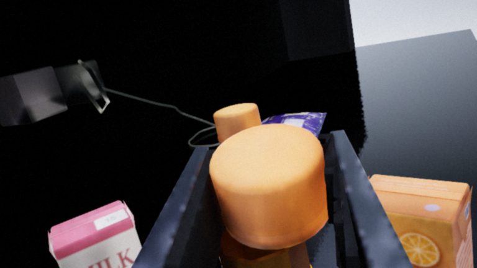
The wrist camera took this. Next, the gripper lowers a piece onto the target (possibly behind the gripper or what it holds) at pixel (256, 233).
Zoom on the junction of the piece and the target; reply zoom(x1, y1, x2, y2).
zoom(150, 38, 380, 268)
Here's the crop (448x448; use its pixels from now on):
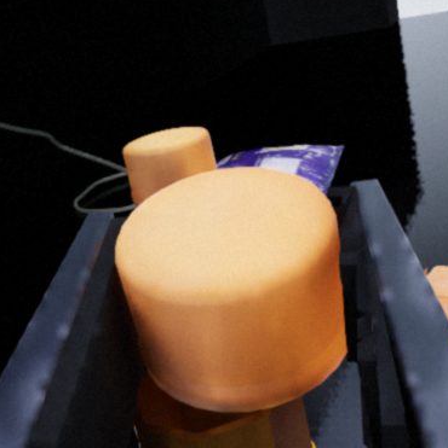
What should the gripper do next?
Tilt the piece's upper end 14° away from the camera, pivoting on its leading end. Shift the piece 7.0 mm left and 2.7 mm towards the camera. Then push it straight on.
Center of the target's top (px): (207, 381)
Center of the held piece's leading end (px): (244, 327)
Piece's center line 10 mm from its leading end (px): (232, 275)
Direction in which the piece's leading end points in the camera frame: [0.22, 0.83, 0.52]
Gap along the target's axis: 5.8 mm
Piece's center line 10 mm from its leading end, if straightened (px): (231, 265)
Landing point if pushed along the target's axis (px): (252, 361)
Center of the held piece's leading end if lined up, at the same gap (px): (199, 346)
